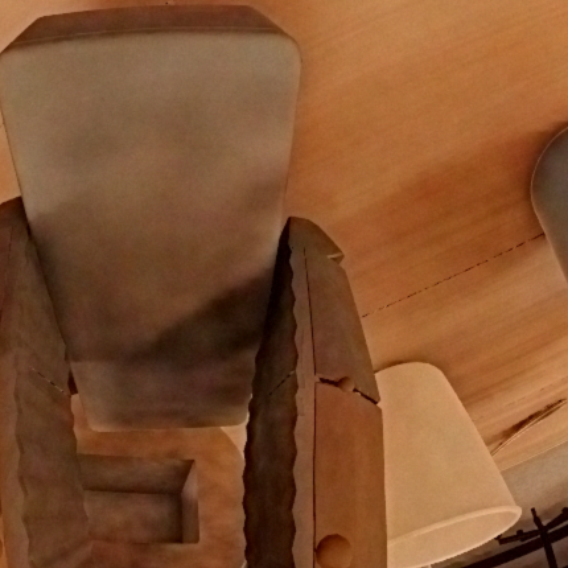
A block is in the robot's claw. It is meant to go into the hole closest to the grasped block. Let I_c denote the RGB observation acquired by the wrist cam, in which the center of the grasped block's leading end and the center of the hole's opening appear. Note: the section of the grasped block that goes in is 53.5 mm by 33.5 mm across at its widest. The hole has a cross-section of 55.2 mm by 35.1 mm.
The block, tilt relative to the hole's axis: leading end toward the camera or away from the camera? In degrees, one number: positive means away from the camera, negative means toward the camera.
2
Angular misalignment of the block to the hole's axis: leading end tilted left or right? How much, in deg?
right, 9 degrees
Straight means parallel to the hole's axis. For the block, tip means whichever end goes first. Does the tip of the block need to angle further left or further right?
Further left
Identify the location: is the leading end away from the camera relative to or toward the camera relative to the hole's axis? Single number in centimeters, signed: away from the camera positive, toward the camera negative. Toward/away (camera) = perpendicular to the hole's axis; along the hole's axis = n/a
3.16
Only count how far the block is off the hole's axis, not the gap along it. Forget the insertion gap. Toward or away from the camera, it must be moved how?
Toward the camera
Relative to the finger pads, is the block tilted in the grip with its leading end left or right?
right
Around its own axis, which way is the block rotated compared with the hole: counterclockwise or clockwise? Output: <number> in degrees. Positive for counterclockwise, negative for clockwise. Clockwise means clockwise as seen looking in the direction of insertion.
1
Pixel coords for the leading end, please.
(166, 391)
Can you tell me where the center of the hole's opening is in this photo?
(125, 497)
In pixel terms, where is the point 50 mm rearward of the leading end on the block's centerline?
(161, 289)
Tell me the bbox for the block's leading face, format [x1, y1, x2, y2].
[93, 351, 243, 433]
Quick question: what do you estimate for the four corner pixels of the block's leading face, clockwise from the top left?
(98, 357), (231, 351), (243, 427), (93, 433)
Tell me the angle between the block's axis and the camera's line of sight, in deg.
34 degrees
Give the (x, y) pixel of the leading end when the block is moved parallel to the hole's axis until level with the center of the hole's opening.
(157, 430)
